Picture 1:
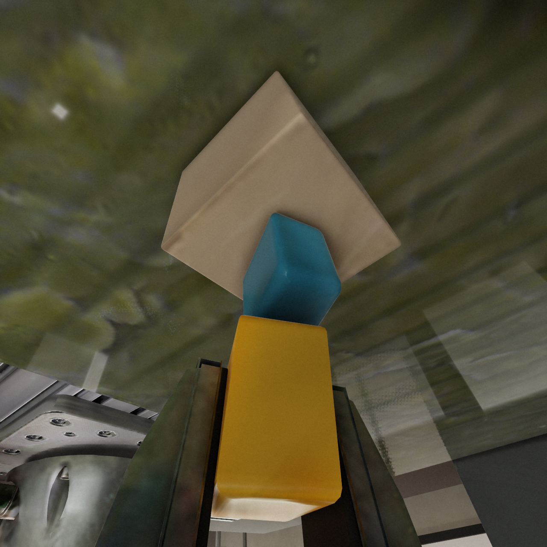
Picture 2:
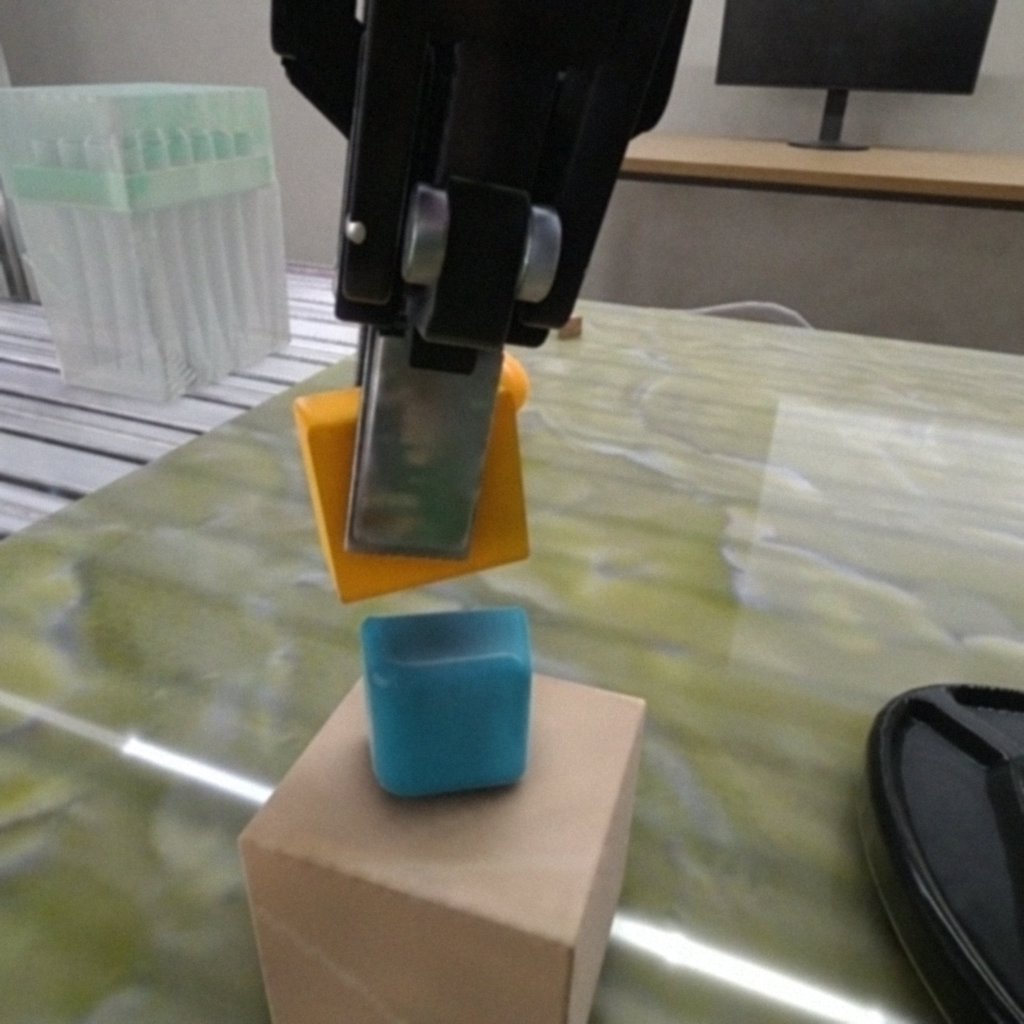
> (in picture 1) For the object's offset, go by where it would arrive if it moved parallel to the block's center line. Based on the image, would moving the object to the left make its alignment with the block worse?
Yes
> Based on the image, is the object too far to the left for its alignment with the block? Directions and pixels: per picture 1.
Yes
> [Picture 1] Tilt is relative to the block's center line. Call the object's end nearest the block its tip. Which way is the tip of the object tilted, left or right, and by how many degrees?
Right, 8.2 degrees
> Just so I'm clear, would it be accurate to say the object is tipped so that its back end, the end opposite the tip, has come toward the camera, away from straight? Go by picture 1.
No
